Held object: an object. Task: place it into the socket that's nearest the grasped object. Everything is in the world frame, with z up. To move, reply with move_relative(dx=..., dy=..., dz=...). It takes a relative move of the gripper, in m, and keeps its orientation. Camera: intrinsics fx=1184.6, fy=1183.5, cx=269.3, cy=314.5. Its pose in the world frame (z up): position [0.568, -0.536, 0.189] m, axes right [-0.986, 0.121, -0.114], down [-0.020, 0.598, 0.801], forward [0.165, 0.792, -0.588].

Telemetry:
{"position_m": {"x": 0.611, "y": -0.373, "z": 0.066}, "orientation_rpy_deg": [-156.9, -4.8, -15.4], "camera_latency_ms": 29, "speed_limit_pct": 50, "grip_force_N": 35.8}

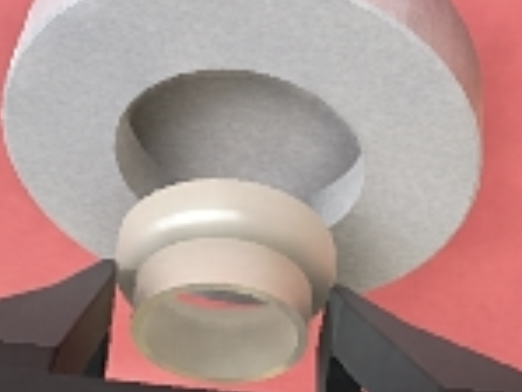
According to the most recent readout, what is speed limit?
50%
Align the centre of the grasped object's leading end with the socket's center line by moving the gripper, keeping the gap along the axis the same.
move_relative(dx=-0.003, dy=-0.013, dz=0.000)
